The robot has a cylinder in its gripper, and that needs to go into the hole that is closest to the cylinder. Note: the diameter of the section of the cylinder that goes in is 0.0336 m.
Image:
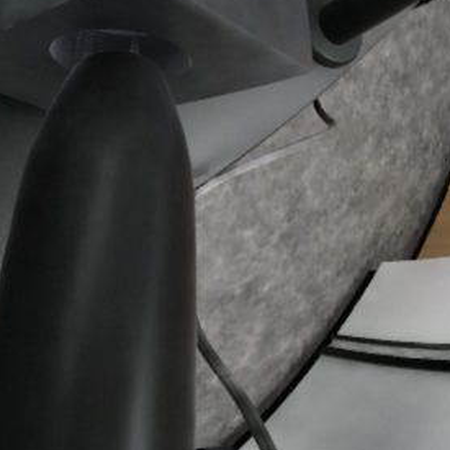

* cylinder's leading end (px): (117, 77)
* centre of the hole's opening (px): (120, 59)
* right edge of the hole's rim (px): (190, 66)
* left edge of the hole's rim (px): (49, 51)
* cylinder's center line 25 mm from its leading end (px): (110, 156)
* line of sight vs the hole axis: 69 degrees
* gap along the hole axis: 5.1 mm
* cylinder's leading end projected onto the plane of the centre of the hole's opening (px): (119, 60)

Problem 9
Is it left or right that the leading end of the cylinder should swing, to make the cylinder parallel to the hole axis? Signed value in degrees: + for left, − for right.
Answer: -1

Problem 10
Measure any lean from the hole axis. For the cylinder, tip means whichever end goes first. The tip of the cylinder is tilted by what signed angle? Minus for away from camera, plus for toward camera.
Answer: -21°

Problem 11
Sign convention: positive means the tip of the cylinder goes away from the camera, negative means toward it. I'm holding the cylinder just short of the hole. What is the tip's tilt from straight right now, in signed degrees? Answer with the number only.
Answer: 21
